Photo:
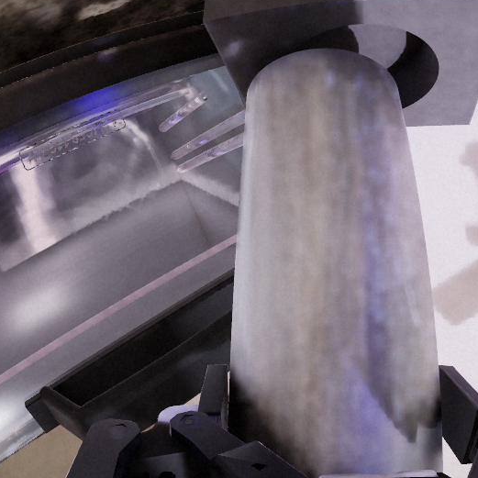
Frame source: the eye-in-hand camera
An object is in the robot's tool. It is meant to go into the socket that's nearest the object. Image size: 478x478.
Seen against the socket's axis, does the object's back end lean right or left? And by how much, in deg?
0 degrees
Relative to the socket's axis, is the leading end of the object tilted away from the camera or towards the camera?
Away
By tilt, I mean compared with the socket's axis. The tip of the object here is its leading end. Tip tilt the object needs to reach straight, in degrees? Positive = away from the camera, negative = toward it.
-5°
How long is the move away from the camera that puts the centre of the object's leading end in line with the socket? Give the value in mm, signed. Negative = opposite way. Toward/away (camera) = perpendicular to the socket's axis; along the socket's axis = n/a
-5
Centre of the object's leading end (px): [322, 100]
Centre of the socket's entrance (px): [361, 77]
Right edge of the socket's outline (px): [438, 73]
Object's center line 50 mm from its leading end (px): [328, 193]
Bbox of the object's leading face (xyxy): [247, 46, 398, 142]
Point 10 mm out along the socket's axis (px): [363, 94]
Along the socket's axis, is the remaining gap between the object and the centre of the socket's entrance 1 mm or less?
No
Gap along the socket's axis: 8 mm
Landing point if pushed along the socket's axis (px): [321, 86]
